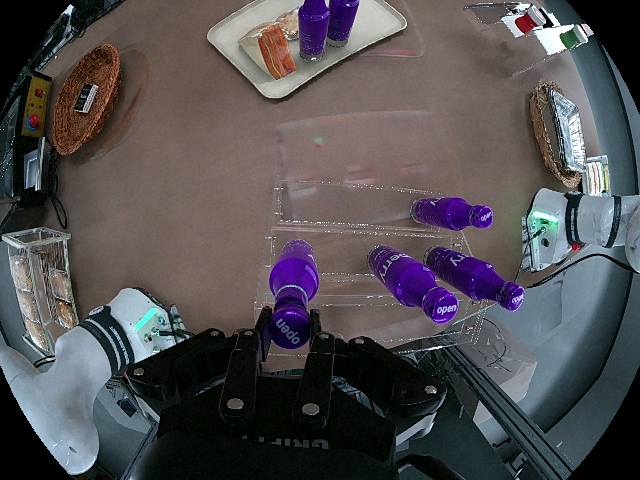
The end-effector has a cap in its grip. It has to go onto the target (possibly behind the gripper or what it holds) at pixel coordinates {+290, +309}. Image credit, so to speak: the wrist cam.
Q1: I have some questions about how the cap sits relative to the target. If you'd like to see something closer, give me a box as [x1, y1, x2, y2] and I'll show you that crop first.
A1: [250, 280, 350, 380]
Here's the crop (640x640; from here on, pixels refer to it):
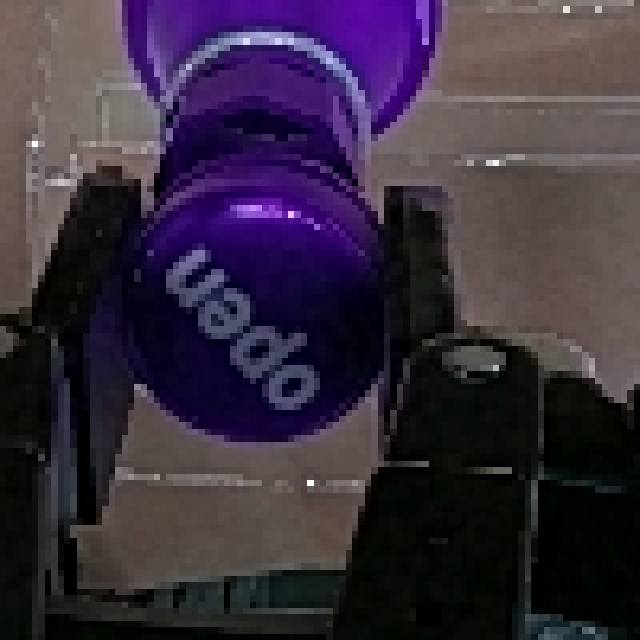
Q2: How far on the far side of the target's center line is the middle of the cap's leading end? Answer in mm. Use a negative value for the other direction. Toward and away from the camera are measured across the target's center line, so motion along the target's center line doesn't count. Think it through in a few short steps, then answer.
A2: Leading end at (264, 276), target at (256, 190)
Gap along the axis ≈ 6.6 mm
Pushed straight on, it lands at (267, 249)
Its miss has a component of 56.5 px to the far side
Scale that way ≈ 7.63 px/mm
Offset = 56.5 / 7.63 = 7.4 mm
Final answer: 7.4
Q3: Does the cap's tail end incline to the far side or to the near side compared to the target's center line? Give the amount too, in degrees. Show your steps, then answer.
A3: If it were straight, the cap would be seen about 29° from end-on
It's seen about 17° from end-on
Its tail end leans 29 - 17 = 12° to the near side, so its leading end points to the far side
Final answer: Near side, 12°
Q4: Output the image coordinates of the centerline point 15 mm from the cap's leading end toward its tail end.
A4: (254, 317)
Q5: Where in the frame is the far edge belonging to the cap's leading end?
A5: (249, 394)
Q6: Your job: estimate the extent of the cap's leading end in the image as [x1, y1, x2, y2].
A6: [136, 151, 395, 395]
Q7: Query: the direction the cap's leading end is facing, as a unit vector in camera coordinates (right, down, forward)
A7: [-0.04, 0.06, 1.00]
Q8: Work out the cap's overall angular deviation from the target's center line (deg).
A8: 12°
